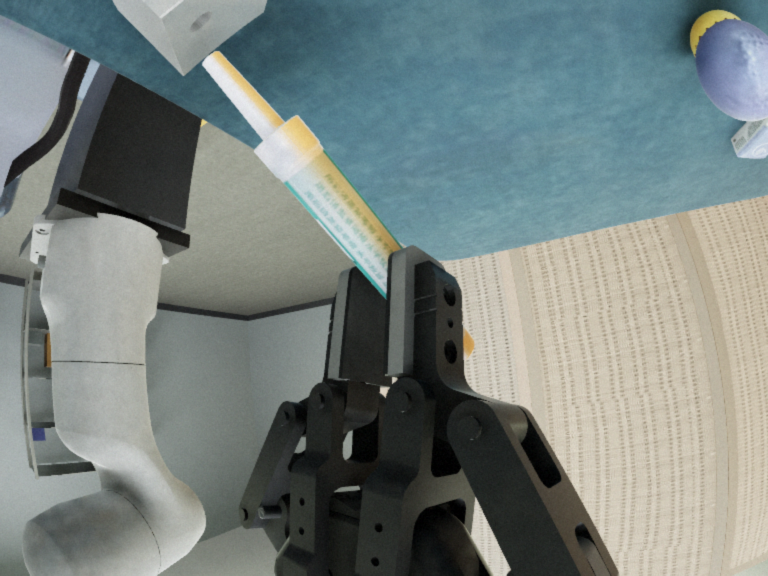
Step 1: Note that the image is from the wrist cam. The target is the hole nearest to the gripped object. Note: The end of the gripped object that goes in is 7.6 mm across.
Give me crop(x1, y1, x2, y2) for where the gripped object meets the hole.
crop(140, 10, 290, 160)
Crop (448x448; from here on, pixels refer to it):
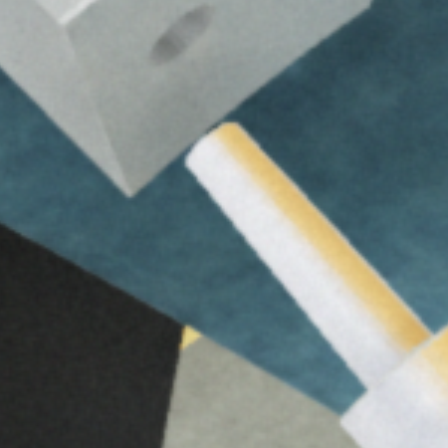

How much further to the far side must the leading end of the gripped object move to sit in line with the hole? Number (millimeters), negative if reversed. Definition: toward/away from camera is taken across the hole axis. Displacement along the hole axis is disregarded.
+4.3

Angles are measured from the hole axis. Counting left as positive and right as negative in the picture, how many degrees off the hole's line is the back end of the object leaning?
3°

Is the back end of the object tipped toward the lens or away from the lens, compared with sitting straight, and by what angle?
Toward the lens, 3°

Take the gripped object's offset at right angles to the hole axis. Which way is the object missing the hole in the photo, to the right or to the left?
It's missing it to the left.

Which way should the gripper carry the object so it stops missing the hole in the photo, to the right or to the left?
It should carry it to the right.

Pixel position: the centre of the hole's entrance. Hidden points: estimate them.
(181, 35)

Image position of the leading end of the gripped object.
(211, 143)

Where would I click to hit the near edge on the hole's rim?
(172, 24)

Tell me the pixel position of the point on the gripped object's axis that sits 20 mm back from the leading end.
(337, 288)

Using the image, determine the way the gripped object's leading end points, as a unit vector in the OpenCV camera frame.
[-0.58, -0.67, -0.46]

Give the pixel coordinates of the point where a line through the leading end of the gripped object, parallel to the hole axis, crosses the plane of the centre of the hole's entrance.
(130, 62)
